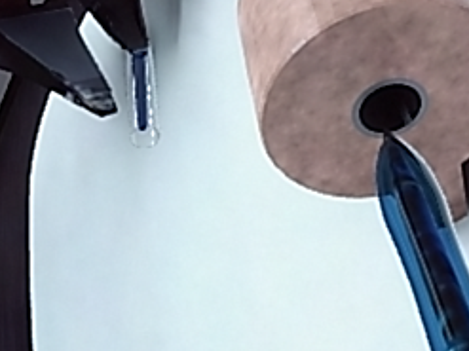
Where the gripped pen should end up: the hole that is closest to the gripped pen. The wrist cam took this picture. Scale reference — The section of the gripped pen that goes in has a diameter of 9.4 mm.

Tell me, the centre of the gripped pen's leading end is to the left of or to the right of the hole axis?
left
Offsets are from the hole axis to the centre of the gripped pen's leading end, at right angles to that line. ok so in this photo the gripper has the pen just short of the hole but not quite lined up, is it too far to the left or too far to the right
too far to the left
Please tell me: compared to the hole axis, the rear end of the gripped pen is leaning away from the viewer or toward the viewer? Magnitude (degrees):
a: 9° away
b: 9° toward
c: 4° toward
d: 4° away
b
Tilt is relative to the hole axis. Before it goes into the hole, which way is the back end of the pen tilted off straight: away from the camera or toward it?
The back end is tilted 9° toward the camera.
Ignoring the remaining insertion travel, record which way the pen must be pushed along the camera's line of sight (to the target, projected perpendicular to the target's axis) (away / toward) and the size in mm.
Toward, 2 mm
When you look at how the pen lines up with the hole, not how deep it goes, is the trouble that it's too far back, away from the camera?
Yes
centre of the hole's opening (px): (390, 108)
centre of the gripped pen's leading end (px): (385, 128)
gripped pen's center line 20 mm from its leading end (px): (412, 204)
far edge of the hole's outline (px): (397, 130)
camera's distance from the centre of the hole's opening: 14.9 cm
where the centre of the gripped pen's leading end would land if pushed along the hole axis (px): (382, 120)
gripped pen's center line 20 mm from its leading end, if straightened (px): (417, 218)
